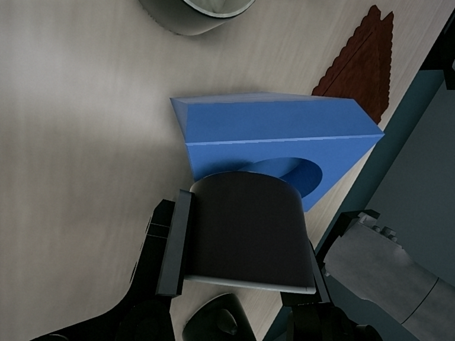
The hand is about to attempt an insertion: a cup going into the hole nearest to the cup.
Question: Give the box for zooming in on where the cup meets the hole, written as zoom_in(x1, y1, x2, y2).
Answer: zoom_in(70, 61, 350, 341)
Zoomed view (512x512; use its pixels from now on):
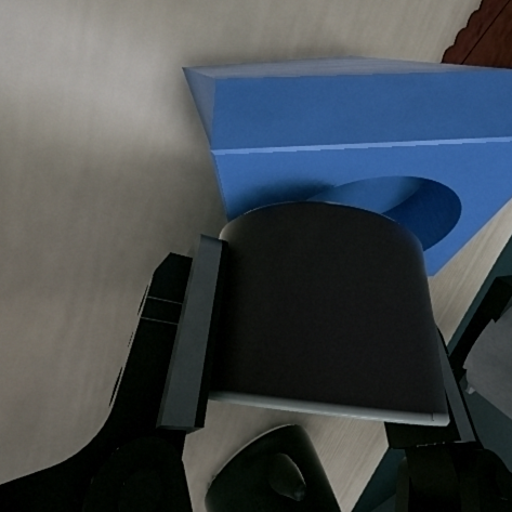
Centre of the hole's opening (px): [364, 235]
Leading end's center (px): [317, 246]
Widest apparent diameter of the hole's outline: 191 px
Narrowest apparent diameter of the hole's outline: 90 px
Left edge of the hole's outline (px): [275, 252]
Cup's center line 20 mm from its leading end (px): [313, 316]
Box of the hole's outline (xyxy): [272, 175, 461, 273]
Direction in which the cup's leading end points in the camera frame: [0.10, -0.85, 0.52]
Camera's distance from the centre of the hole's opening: 11.0 cm
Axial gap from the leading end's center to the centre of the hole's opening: 7 mm
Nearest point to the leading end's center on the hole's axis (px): [369, 255]
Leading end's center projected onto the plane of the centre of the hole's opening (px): [314, 226]
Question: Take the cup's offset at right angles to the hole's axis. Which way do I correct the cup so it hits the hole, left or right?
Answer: right
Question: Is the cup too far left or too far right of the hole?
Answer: left
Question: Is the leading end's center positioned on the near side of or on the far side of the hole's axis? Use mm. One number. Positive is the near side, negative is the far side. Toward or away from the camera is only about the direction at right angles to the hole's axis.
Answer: +12
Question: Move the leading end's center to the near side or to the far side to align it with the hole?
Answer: Far side
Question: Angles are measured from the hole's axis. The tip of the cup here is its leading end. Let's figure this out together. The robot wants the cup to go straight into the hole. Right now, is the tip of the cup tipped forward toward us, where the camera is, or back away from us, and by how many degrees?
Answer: Forward toward us, 2 degrees.
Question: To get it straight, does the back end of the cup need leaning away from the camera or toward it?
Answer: Toward the camera
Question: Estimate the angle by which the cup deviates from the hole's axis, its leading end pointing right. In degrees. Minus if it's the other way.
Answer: +11
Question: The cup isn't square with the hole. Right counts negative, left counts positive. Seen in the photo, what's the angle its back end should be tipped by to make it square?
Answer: -11°
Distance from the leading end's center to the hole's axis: 20 mm
